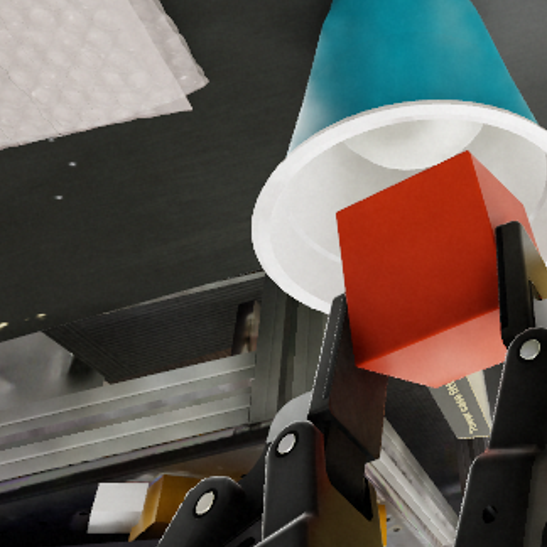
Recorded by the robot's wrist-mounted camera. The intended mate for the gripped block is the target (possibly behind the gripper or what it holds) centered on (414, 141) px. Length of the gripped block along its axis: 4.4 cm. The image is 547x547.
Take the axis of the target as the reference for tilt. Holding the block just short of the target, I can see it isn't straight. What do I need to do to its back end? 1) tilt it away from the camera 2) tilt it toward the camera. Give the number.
2

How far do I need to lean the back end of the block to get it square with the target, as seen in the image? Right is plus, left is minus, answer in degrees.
-5°

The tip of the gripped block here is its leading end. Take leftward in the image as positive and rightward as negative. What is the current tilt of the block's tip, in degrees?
5°

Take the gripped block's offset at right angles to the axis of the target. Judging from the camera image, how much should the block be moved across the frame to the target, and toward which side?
4 mm toward the left

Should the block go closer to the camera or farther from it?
Farther

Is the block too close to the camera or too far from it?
Too close

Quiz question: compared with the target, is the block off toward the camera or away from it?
Toward it
